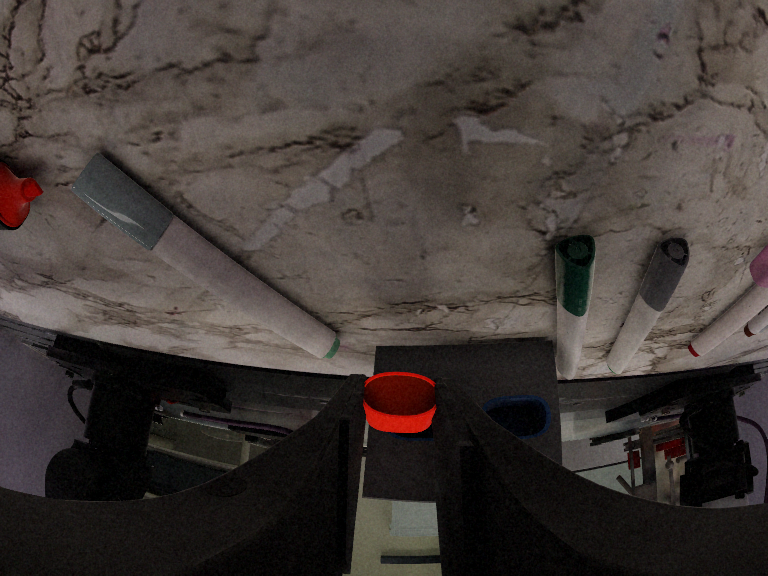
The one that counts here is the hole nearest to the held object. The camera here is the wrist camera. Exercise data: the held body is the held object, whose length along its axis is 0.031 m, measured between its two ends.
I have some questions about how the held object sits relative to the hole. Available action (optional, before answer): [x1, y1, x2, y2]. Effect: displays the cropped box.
[290, 320, 460, 490]
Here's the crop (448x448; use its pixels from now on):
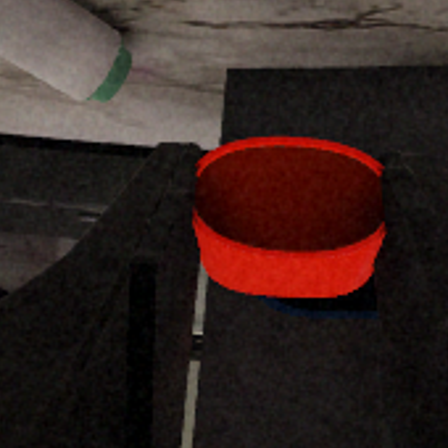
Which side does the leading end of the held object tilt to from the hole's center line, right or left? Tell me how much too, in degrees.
10.1 degrees left
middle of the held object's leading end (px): [288, 243]
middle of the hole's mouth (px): [341, 261]
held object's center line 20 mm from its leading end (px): [290, 215]
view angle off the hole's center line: 11.3 degrees
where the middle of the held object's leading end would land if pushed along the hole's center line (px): [304, 260]
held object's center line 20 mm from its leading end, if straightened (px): [262, 216]
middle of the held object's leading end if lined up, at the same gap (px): [329, 243]
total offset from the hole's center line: 6.2 mm
